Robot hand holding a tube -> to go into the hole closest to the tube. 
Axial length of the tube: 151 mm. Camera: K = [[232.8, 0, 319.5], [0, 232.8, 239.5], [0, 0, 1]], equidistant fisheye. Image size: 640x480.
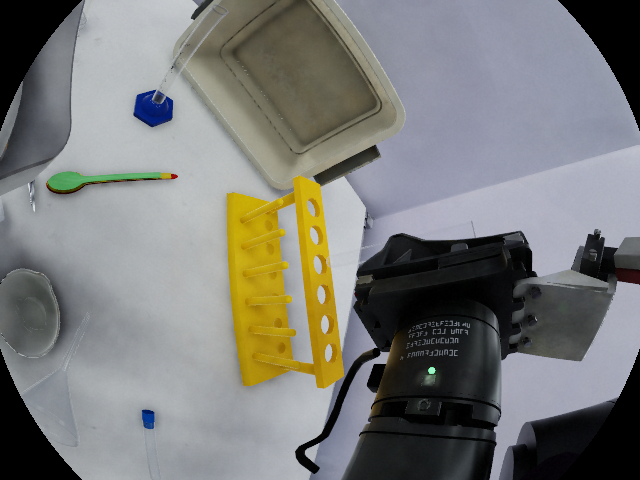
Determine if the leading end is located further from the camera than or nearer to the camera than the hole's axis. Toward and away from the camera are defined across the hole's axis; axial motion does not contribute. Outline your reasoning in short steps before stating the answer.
Leading end at [327, 262], hole at [320, 264]
Gap along the axis ≈ 2.9 mm
Pushed straight in, it lands at [325, 262]
Its miss has a component of 4.9 px further from the camera
Scale that way ≈ 0.55 px/mm
Offset = 4.9 / 0.55 = 8.9 mm
Answer: further

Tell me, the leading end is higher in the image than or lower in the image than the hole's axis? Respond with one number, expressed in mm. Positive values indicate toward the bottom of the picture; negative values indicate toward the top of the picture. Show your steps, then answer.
Leading end at [327, 262], hole at [320, 264]
Gap along the axis ≈ 2.9 mm
Pushed straight in, it lands at [325, 262]
Its miss has a component of 0.6 px toward the top of the picture
Scale that way ≈ 0.93 px/mm
Offset = 0.6 / 0.93 = 0.6 mm
Answer: -0.6

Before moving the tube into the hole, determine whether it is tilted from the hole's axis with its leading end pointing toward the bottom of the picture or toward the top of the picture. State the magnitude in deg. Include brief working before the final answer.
Leading end at [327, 262]
50 mm back along its center line: [368, 253]
If it were straight, that would be at [369, 253]
The difference has a component of 0.2 px toward the bottom of the picture
At about 1.04 px/mm, that's 0.2 / 1.04 = 0.2 mm
Its tail end leans asin(0.2 / 50) = 0° that way
Answer: 0°

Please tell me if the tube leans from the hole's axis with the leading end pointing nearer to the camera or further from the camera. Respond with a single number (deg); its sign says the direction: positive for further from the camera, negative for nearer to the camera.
+1

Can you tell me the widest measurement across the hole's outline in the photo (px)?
21 px

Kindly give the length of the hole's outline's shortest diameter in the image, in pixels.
13 px

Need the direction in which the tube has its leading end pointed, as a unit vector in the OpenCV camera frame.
[-0.78, 0.22, 0.59]

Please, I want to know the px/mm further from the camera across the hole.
0.6

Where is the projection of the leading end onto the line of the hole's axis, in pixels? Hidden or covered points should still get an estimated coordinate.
[322, 263]
